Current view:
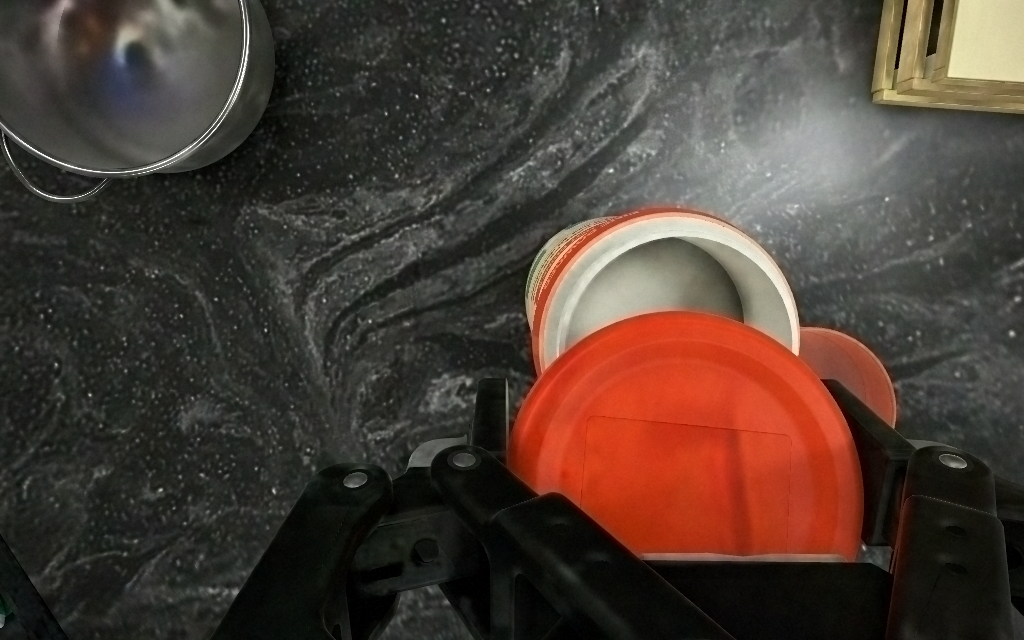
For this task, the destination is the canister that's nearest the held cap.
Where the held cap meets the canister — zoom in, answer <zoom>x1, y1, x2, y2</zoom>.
<zoom>260, 60, 840, 640</zoom>
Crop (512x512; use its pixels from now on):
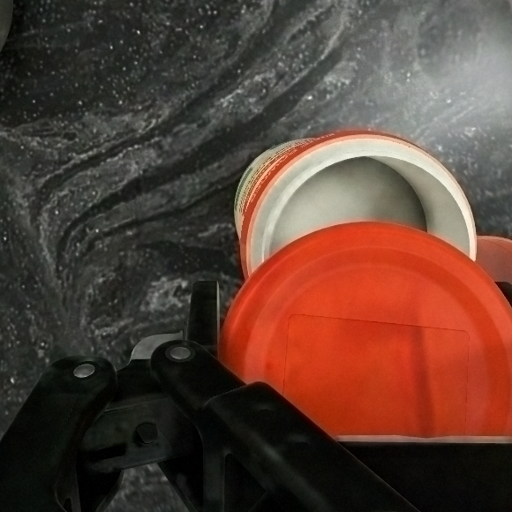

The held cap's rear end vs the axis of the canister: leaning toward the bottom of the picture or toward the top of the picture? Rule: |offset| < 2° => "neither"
Up

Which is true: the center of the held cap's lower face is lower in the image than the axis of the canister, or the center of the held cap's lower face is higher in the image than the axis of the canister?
Lower

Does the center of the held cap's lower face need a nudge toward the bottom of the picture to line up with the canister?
No

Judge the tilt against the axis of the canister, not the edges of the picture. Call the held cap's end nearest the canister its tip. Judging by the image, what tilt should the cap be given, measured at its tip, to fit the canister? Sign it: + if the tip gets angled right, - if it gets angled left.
-1.6°

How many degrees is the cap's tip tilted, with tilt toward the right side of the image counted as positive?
1.6°
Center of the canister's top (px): [369, 257]
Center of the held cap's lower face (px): [362, 372]
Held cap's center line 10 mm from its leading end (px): [371, 377]
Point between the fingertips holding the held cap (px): [342, 299]
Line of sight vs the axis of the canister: 18.2°
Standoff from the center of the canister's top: 32.2 mm
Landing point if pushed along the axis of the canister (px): [335, 332]
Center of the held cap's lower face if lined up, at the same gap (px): [404, 281]
